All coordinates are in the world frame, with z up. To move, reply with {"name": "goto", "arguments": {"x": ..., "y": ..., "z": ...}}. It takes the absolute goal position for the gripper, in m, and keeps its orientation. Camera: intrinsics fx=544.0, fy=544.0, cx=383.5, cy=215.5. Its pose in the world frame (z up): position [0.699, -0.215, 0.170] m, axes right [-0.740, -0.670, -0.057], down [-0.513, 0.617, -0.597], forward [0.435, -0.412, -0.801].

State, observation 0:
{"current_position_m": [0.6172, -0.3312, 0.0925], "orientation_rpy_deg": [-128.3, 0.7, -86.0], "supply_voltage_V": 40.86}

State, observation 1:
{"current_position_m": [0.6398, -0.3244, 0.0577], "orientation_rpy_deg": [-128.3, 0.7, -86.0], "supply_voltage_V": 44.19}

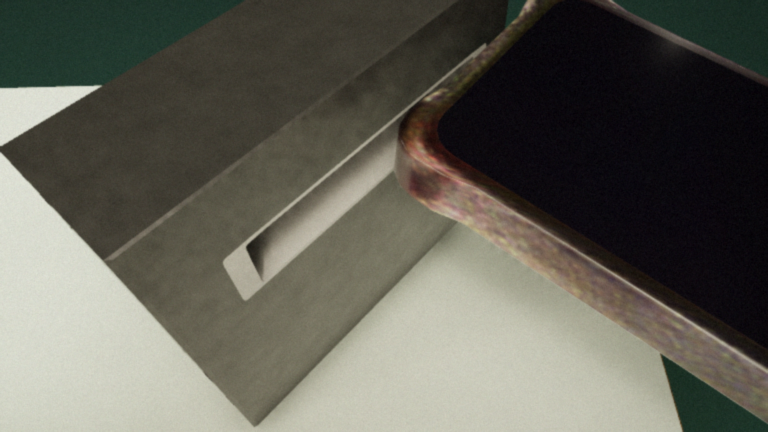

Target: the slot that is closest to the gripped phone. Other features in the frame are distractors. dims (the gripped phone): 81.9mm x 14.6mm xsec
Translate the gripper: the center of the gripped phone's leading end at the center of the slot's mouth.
{"name": "goto", "arguments": {"x": 0.6451, "y": -0.2907, "z": 0.0449}}
